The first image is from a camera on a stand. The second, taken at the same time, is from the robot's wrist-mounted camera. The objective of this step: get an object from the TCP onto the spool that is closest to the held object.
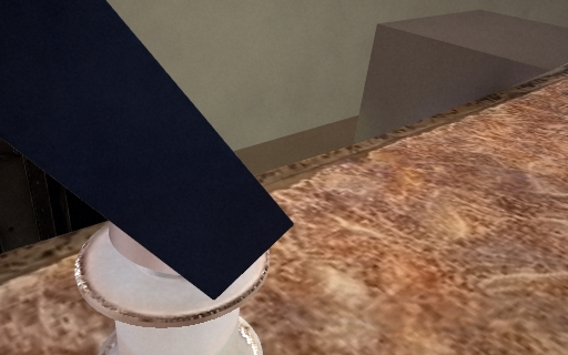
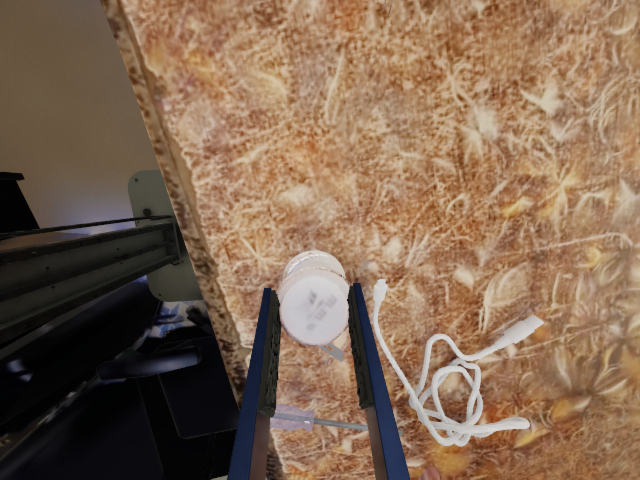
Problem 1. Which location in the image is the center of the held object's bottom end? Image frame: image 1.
[183, 234]
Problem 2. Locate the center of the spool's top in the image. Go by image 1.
[175, 253]
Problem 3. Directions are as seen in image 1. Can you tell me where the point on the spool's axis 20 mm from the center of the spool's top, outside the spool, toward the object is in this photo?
[172, 190]
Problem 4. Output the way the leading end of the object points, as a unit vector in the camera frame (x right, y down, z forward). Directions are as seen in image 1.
[-0.20, 0.91, 0.37]
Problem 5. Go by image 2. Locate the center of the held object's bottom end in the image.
[314, 306]
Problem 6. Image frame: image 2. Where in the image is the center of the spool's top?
[315, 306]
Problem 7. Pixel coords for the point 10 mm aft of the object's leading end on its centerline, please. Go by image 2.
[314, 312]
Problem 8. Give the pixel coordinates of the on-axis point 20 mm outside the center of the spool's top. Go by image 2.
[316, 325]
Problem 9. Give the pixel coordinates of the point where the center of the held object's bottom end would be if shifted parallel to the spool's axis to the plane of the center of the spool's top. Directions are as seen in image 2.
[314, 302]
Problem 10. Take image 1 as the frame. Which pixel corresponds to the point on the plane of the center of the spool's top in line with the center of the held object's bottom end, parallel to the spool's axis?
[183, 249]
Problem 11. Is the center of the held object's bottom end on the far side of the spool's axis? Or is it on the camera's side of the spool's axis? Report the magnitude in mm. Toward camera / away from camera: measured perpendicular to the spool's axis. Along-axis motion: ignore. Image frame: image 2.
2.5 mm to the camera's side
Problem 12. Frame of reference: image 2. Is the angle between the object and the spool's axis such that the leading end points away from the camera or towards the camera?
Away
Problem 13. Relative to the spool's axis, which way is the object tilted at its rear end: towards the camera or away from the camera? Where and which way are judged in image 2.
Towards
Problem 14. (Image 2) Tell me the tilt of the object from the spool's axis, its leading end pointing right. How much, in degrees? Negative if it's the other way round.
1.4
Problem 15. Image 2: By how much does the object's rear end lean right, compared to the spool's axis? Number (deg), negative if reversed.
-1.4
